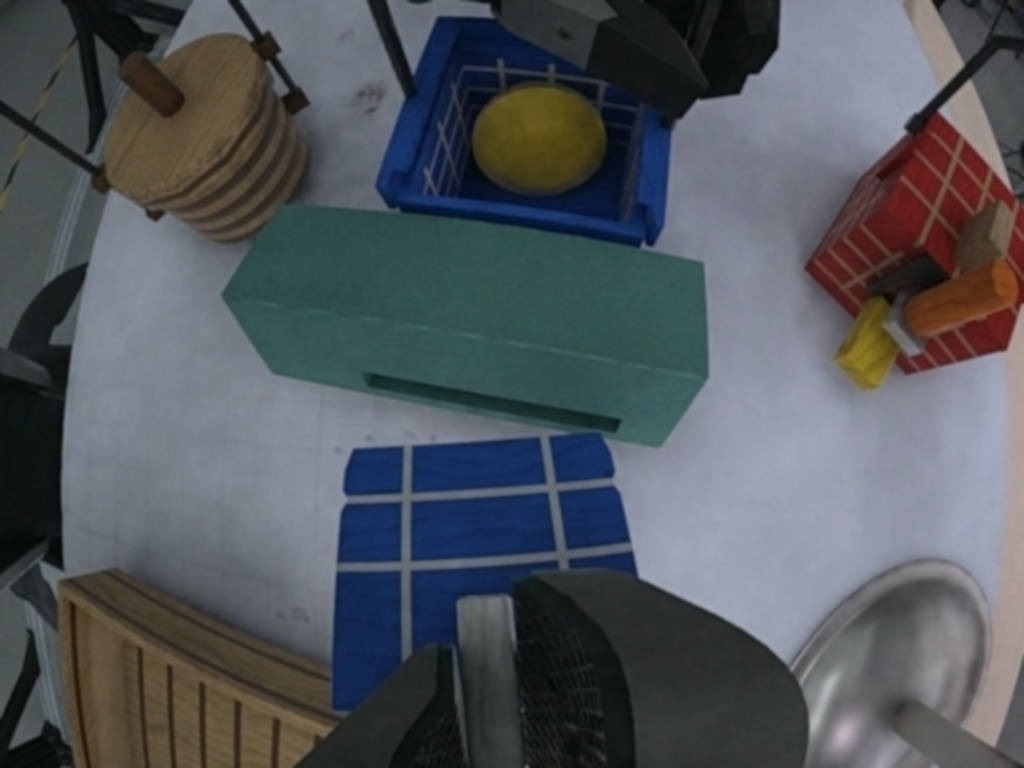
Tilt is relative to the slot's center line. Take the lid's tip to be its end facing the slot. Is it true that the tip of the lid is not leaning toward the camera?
Yes
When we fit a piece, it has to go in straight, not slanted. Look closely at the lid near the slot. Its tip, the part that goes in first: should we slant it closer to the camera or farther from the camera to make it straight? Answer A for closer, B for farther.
A
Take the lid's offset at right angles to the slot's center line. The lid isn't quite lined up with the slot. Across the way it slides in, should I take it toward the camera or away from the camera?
away
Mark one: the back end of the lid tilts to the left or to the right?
right
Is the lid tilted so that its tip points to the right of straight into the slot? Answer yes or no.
no
